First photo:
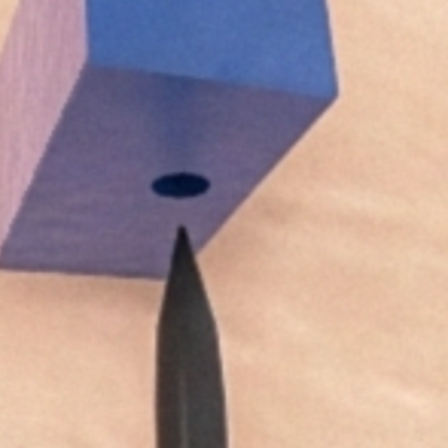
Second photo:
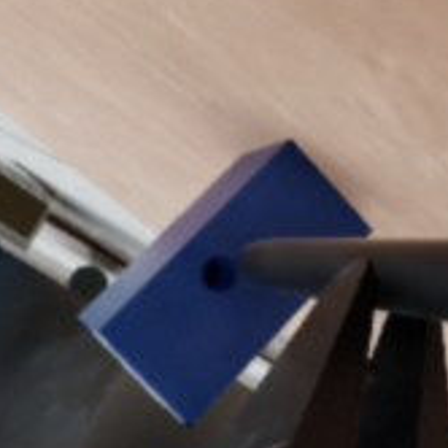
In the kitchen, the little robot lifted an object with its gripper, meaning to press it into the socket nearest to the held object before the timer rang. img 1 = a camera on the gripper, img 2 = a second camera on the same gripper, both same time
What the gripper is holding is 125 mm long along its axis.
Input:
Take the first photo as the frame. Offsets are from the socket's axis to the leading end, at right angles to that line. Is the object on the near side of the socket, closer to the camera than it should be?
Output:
No
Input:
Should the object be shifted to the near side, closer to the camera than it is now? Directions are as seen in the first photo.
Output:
Yes
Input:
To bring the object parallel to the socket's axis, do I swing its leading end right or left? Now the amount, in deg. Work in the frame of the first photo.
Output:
0 deg
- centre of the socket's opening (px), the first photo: x=180, y=186
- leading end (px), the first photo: x=181, y=227
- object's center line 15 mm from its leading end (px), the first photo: x=187, y=336
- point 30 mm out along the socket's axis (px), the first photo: x=193, y=412
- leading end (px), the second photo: x=232, y=261
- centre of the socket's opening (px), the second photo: x=219, y=274
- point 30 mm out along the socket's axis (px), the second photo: x=270, y=281
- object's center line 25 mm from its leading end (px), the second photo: x=278, y=265
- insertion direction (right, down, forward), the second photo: [-0.25, 0.08, 0.96]
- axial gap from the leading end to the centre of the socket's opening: 4 mm
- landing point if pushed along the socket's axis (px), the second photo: x=226, y=261
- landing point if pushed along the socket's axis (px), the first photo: x=180, y=196
